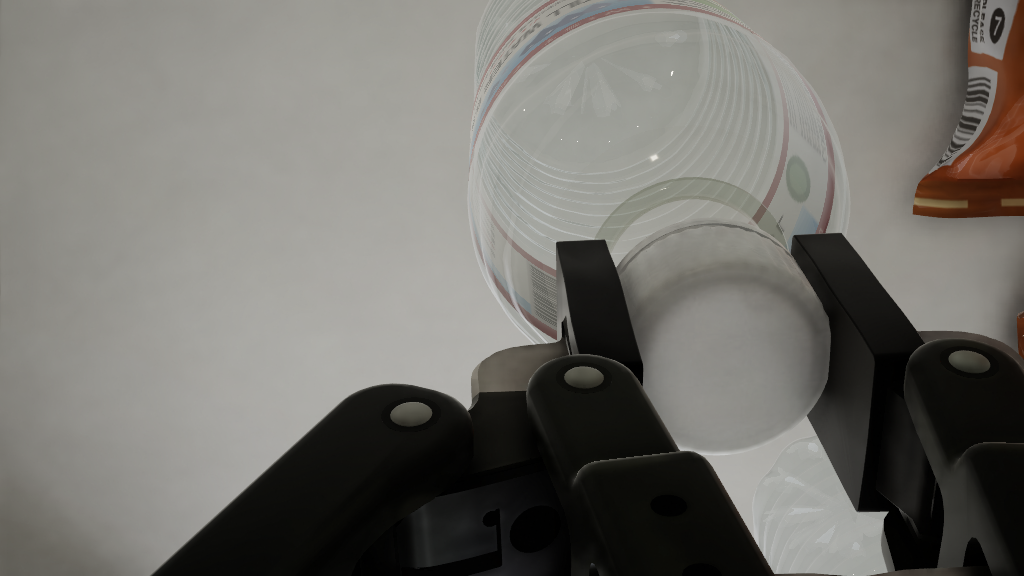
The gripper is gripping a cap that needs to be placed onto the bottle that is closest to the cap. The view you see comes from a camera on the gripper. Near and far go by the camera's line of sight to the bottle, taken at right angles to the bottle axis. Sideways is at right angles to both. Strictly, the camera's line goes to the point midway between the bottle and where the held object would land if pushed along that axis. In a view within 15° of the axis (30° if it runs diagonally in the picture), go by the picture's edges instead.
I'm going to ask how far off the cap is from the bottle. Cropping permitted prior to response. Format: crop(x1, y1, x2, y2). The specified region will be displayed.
crop(470, 90, 880, 500)
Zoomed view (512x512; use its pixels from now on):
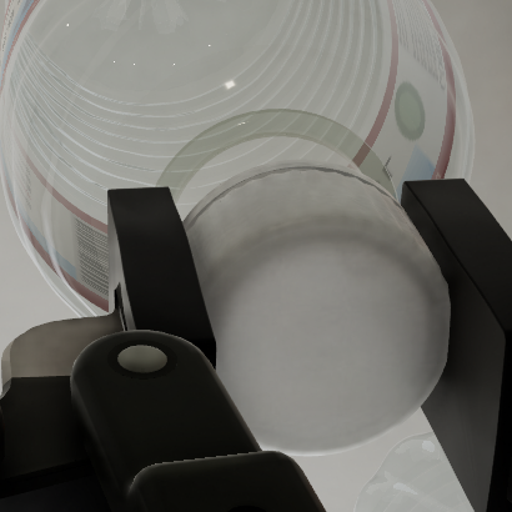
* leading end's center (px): (292, 281)
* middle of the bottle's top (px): (273, 236)
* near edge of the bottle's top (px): (224, 123)
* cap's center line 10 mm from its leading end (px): (309, 320)
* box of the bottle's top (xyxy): [144, 112, 402, 352]
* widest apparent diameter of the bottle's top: 260 px
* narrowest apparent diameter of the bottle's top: 235 px
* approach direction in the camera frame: [-0.02, -0.37, 0.93]
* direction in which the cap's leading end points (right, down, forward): [-0.03, -0.38, 0.92]
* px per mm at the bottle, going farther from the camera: 8.0
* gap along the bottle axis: 9.3 mm
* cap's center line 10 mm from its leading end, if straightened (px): (308, 318)
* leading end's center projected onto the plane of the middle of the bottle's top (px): (278, 250)

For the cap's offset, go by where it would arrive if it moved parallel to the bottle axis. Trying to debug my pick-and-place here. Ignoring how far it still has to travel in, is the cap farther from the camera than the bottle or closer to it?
Farther

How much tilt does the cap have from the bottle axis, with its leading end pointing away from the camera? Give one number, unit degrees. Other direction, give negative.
-1.1
